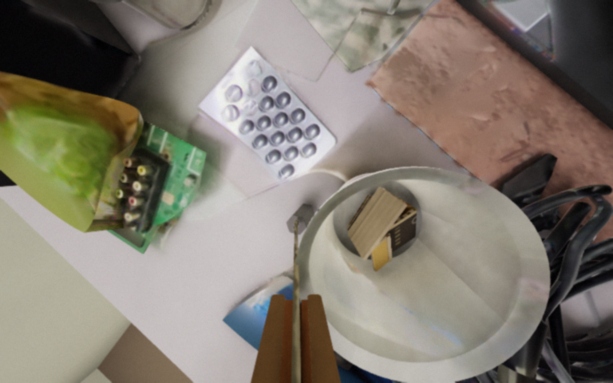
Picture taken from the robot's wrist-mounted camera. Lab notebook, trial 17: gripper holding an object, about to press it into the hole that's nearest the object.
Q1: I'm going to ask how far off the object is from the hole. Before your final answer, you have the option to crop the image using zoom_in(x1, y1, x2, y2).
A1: zoom_in(240, 170, 340, 270)
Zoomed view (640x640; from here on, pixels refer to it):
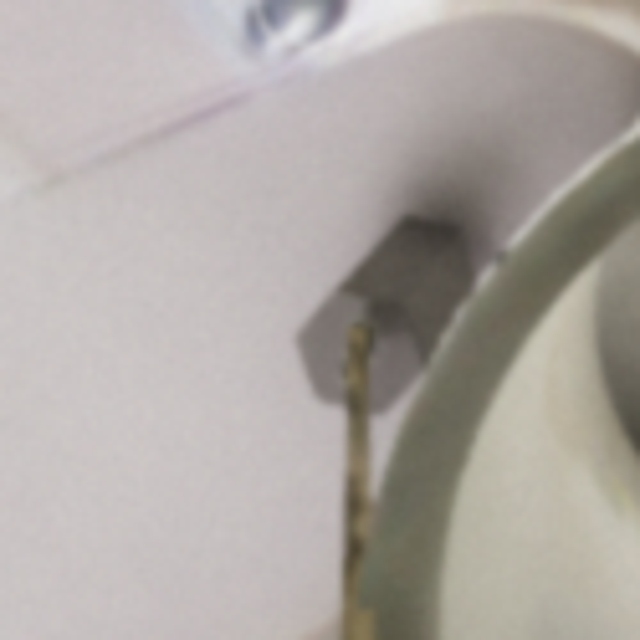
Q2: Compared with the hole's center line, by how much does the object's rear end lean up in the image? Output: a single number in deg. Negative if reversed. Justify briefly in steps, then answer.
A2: Leading end at (357, 332)
30 mm back along its center line: (357, 470)
If it were straight, that would be at (274, 439)
The difference has a component of 29.5 px down in the image
At about 11.25 px/mm, that's 29.5 / 11.25 = 2.6 mm
Its rear end leans asin(2.6 / 30) = 5° that way, so its leading end points up in the image
Answer: -5
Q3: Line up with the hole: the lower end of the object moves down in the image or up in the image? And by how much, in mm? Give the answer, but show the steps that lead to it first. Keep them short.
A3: Leading end at (357, 332), hole at (359, 353)
Gap along the axis ≈ 1.7 mm
Pushed straight in, it lands at (361, 327)
Its miss has a component of 26.5 px up in the image
Scale that way ≈ 8.88 px/mm
Offset = 26.5 / 8.88 = 3.0 mm
Answer: Down, 3.0 mm
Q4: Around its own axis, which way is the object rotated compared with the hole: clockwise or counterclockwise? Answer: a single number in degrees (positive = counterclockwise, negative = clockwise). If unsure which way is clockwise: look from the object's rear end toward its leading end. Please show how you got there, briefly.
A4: Across its leading end, its midline runs from (348, 332) to (366, 332)
Matched to the hole, that would run from (348, 330) to (366, 333)
So it's rolled about 9° counterclockwise
Answer: 9
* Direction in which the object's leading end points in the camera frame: [-0.05, -0.24, 0.97]
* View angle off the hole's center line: 23°
